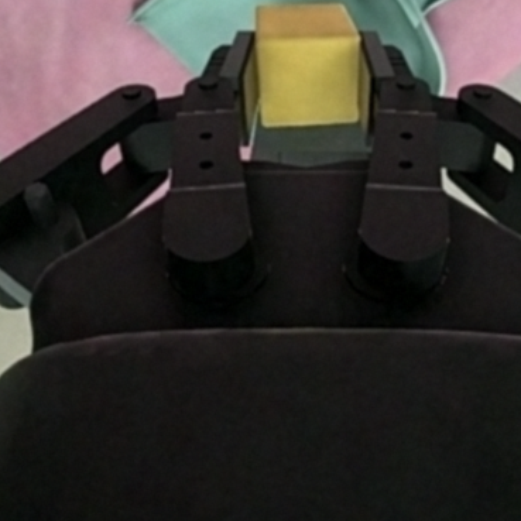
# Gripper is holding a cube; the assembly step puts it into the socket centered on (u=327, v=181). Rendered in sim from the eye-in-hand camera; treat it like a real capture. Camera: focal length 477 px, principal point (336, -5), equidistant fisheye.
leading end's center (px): (305, 101)
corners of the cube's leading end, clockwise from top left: (260, 82), (342, 78), (359, 123), (261, 129)
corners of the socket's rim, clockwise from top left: (278, 150), (371, 149), (385, 215), (273, 217)
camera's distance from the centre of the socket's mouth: 16.5 cm
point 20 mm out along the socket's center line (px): (327, 133)
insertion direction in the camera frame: [-0.02, 0.95, 0.30]
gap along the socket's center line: 19.2 mm
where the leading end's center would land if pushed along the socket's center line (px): (306, 145)
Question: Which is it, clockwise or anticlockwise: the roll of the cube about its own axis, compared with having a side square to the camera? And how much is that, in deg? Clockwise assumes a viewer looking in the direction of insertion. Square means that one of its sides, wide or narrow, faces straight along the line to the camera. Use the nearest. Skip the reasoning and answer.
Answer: 5° anticlockwise
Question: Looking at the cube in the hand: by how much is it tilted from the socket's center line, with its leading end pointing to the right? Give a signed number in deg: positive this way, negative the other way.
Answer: 0
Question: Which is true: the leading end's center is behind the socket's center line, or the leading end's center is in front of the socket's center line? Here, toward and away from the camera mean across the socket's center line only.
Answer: behind
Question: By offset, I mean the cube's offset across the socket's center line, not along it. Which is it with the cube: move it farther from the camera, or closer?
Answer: Move it closer to the camera, 21.0 mm.
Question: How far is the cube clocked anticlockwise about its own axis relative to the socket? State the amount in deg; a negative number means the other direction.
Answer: +6
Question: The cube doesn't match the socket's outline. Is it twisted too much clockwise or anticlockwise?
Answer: anticlockwise
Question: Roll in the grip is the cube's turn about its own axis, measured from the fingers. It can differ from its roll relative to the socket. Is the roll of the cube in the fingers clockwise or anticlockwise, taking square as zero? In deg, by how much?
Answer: 6° anticlockwise
